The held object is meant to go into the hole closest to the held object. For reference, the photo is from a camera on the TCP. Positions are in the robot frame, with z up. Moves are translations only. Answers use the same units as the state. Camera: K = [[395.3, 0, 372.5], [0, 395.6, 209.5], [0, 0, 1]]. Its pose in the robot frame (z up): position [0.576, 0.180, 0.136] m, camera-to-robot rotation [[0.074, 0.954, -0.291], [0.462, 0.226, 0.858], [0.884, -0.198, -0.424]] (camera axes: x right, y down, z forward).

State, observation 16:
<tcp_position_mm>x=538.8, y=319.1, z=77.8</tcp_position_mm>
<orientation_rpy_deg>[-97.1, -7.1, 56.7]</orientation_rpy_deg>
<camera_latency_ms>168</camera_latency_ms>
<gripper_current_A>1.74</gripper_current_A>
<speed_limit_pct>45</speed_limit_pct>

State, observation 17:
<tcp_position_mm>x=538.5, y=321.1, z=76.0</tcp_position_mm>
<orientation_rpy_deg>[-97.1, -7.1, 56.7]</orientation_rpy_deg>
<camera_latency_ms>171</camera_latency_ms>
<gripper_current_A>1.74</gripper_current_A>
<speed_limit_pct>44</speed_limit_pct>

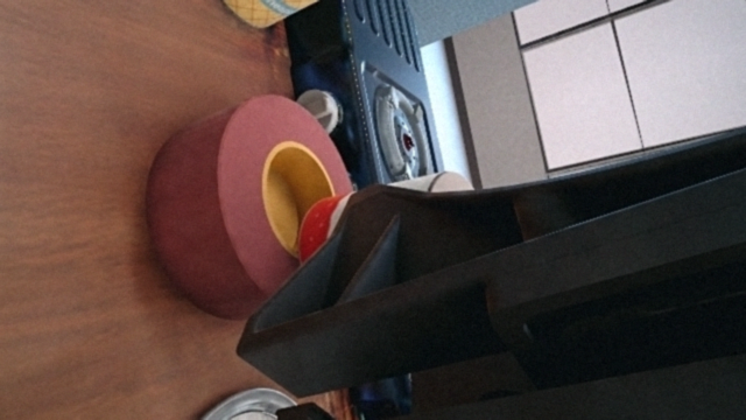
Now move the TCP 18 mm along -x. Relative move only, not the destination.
x=-18.0, y=0.0, z=0.0
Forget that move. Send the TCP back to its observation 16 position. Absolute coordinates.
x=538.8, y=319.1, z=77.8
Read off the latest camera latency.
171 ms
